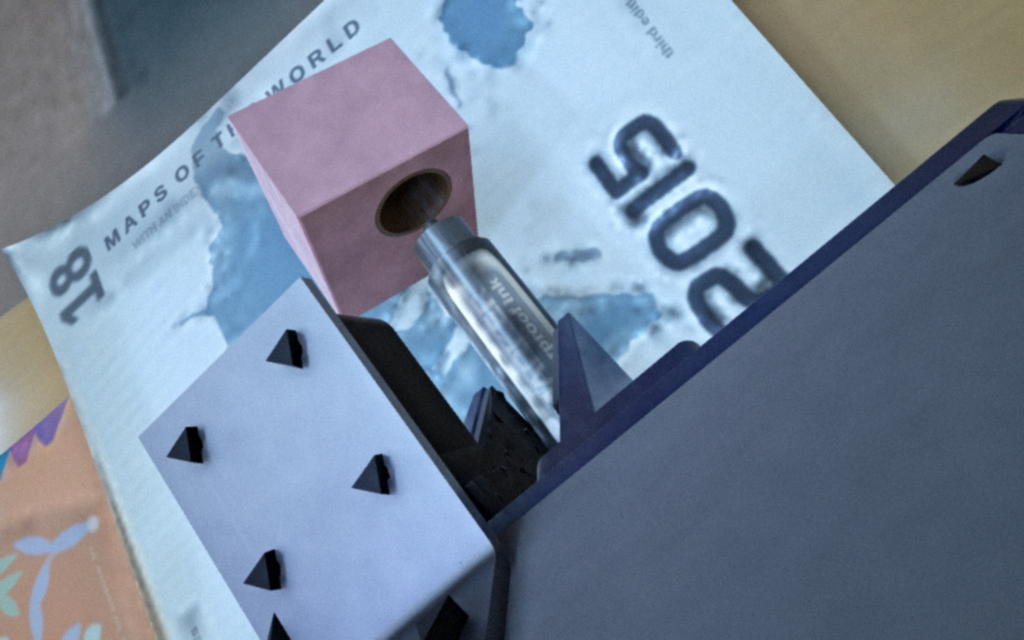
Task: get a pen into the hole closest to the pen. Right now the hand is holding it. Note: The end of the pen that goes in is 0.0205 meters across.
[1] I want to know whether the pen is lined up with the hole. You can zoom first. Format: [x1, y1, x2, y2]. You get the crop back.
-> [310, 130, 610, 430]
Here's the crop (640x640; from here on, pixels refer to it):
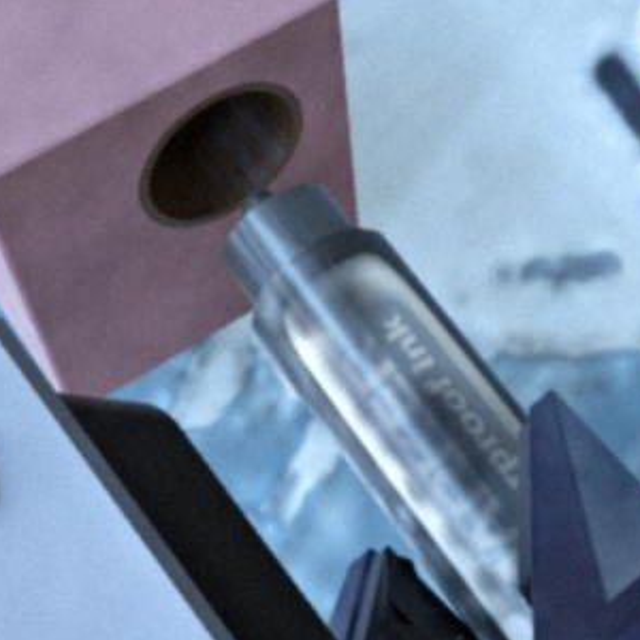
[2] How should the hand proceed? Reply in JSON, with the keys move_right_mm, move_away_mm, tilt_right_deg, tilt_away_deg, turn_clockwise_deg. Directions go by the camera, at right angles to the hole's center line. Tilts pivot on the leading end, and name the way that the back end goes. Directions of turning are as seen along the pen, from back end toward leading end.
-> {"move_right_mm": 0.2, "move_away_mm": -0.1, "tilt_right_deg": 1, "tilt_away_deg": -5, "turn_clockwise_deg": 0}
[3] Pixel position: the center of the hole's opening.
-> (222, 157)
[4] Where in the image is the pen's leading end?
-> (250, 194)
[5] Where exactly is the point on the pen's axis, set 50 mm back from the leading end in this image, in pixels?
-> (481, 496)
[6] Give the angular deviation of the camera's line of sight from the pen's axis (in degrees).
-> 62°
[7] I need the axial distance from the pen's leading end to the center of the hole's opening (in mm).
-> 7.0 mm
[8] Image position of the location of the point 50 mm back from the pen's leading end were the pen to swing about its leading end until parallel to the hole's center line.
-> (479, 484)
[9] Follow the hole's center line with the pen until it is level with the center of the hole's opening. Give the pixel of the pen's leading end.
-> (221, 158)
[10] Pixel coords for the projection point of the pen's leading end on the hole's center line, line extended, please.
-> (251, 193)
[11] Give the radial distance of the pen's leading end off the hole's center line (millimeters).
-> 0.2 mm
